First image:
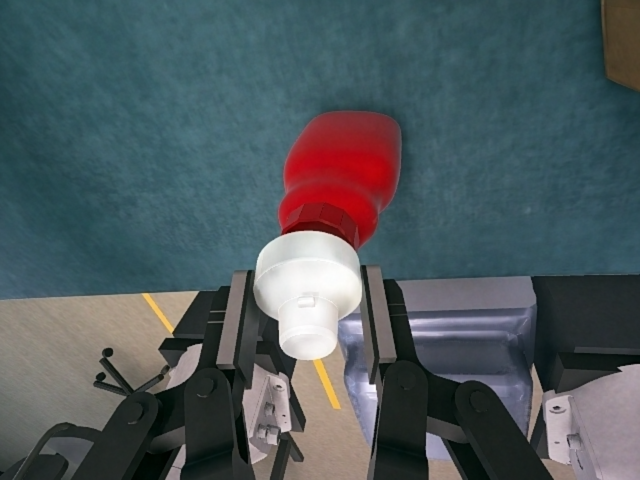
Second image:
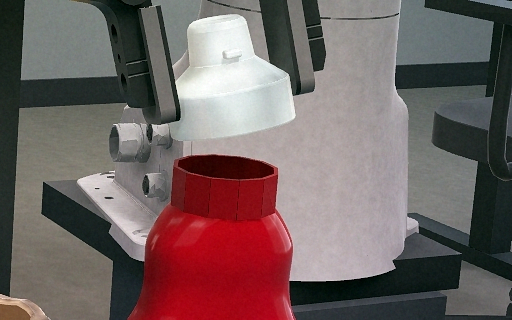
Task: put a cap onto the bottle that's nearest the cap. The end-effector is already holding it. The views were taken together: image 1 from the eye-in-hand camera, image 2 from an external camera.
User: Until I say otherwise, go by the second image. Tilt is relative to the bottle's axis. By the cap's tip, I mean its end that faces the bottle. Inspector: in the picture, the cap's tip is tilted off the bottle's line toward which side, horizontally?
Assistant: Right

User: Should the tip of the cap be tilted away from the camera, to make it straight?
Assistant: Yes

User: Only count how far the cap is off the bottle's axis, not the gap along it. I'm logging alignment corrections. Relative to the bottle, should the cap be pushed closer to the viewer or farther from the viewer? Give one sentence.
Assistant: It should be pushed farther from the viewer.

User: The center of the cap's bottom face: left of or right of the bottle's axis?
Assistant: right

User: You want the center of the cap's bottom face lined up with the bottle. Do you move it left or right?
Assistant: left
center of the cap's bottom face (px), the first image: (308, 267)
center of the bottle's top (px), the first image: (316, 251)
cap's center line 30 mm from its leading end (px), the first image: (308, 332)
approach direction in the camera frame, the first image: [0.19, -0.59, 0.78]
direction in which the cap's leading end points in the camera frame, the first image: [-0.02, -0.70, 0.72]
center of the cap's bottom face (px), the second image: (233, 127)
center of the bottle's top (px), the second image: (225, 167)
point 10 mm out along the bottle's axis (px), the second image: (228, 137)
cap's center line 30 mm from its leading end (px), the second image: (218, 37)
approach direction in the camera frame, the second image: [-0.08, 0.97, 0.23]
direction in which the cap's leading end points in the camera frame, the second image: [0.16, 0.97, 0.17]
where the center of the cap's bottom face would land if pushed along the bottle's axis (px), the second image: (230, 169)
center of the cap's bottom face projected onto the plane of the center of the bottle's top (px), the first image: (315, 246)
